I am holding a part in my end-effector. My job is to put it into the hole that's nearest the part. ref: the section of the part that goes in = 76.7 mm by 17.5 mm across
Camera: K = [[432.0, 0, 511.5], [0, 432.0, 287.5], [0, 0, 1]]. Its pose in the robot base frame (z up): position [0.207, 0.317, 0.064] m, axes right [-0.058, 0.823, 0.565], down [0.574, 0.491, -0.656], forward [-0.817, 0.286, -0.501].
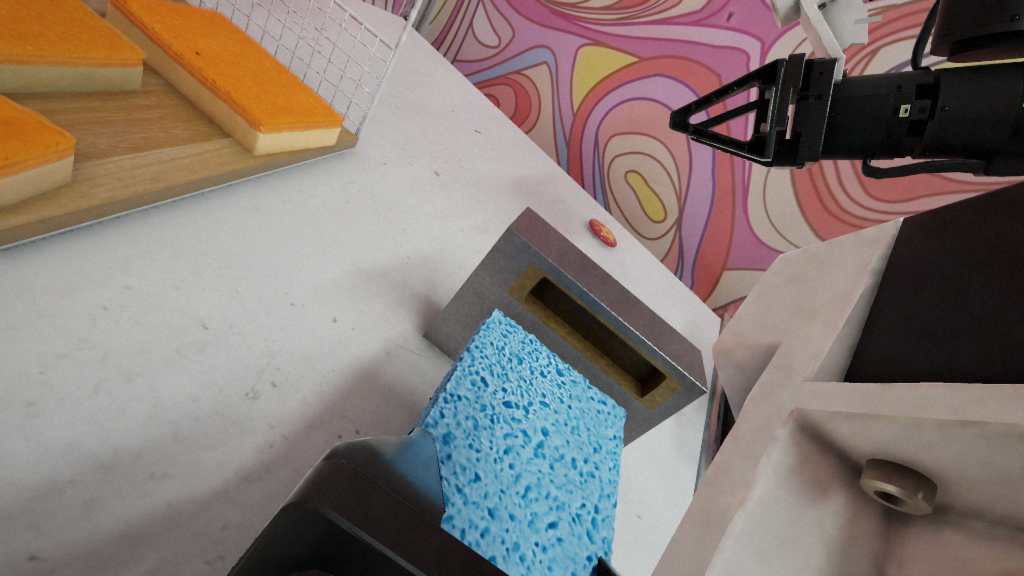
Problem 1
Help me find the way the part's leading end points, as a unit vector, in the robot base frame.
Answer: [-0.97, 0.24, 0.06]
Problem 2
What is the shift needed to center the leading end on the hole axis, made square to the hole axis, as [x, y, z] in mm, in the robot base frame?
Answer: [2.9, 10.1, 12.4]
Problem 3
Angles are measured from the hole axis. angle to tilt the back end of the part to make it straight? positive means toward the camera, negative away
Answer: +4°
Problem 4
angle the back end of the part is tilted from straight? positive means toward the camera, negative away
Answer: -4°
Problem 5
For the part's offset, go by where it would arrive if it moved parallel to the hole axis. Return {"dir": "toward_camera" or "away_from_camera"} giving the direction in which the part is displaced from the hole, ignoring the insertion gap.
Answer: {"dir": "away_from_camera"}
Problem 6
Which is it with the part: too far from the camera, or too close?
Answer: Too far from the camera, 6.4 mm.
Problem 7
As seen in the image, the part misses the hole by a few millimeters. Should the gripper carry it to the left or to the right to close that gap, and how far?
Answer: To the right, 15.0 mm
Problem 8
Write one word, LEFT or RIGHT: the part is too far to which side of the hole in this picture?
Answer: LEFT
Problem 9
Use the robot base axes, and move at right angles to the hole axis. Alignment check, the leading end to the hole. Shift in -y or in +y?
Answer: +y
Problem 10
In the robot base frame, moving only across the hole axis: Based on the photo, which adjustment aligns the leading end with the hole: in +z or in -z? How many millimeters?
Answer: 12.4 mm +z
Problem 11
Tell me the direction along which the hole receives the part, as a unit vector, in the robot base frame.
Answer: [-0.96, 0.27, 0.00]
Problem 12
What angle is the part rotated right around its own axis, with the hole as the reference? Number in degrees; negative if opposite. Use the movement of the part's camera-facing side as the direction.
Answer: 1
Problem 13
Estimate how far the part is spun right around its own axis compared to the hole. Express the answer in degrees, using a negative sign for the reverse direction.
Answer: 1
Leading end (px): (552, 367)
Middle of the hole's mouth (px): (594, 339)
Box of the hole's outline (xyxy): [520, 274, 669, 399]
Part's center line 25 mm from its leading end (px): (539, 406)
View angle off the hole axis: 32°
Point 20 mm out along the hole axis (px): (589, 362)
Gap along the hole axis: 22.9 mm
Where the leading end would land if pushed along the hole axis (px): (561, 340)
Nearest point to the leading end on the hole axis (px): (588, 366)
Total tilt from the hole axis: 4°
